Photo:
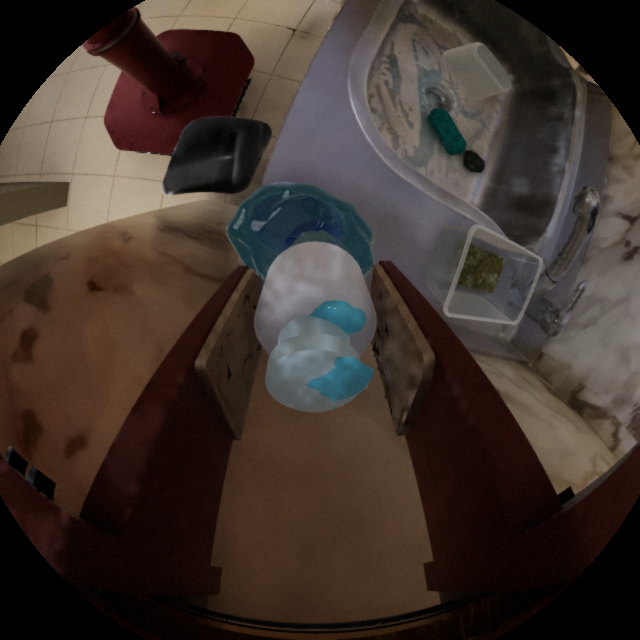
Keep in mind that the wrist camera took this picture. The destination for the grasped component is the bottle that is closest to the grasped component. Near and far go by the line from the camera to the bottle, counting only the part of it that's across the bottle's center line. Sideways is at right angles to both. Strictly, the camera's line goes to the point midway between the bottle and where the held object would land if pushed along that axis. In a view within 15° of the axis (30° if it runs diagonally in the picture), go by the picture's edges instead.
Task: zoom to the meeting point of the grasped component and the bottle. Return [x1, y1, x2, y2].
[190, 180, 460, 450]
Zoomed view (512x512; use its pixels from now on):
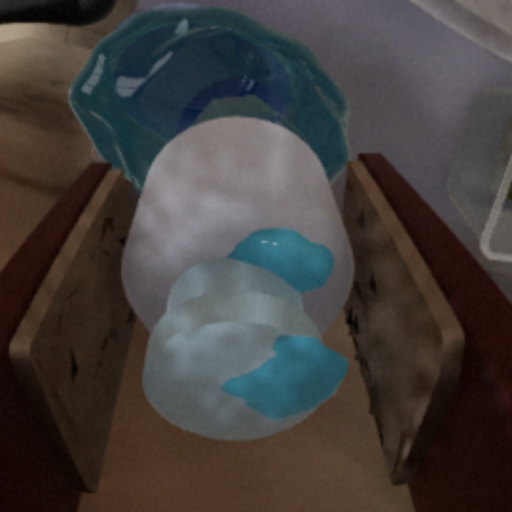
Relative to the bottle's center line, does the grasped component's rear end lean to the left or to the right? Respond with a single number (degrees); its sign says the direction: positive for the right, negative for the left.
-11.8
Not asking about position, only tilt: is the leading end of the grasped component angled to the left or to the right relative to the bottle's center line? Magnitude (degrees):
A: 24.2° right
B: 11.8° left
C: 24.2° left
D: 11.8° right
D
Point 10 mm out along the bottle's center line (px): [266, 188]
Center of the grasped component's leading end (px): [236, 205]
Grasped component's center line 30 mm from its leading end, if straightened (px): [284, 308]
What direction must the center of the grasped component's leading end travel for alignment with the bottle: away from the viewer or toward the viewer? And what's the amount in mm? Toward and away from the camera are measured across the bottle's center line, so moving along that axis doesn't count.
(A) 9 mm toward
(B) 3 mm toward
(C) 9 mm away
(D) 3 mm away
D
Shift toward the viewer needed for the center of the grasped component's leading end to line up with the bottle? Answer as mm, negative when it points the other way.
-3
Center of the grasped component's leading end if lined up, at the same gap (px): [276, 203]
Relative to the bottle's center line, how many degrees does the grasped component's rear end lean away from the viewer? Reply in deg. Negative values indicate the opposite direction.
+1.9
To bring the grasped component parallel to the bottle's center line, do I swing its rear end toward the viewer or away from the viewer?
Toward
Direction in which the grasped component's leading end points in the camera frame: [-0.03, -0.60, 0.80]
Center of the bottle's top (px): [254, 171]
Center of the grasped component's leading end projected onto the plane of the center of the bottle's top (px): [221, 172]
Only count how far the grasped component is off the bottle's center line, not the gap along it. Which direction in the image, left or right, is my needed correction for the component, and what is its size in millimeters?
Right, 6 mm
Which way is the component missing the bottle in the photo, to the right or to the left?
It's missing it to the left.
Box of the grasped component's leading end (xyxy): [143, 116, 329, 279]
